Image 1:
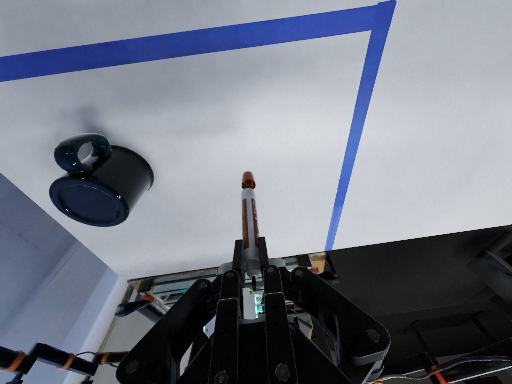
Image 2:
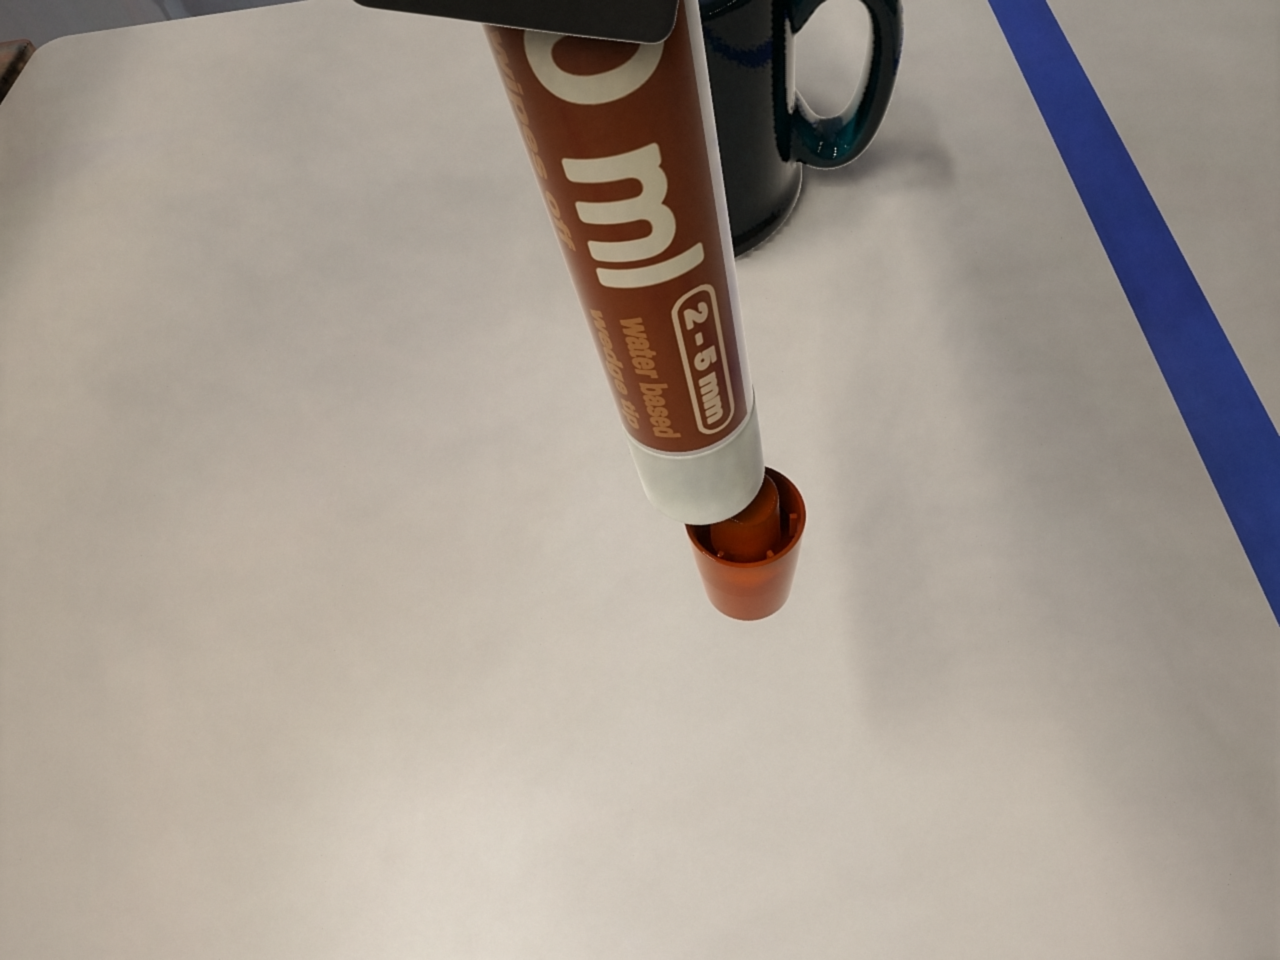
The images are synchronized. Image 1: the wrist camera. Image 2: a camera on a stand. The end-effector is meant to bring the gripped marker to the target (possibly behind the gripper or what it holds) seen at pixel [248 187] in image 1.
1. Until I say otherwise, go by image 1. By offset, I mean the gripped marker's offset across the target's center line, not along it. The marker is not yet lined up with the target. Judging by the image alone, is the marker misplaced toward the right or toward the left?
Toward the left
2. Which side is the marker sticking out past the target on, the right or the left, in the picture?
left
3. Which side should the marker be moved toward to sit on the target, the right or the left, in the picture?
right
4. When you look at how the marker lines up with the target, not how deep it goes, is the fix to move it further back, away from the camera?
No
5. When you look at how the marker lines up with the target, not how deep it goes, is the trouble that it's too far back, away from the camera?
Yes
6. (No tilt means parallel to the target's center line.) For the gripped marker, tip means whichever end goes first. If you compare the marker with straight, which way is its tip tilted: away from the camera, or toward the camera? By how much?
Toward the camera, 4 degrees
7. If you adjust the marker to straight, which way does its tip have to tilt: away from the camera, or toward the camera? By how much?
Away from the camera, 4 degrees
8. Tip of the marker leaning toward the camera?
Yes
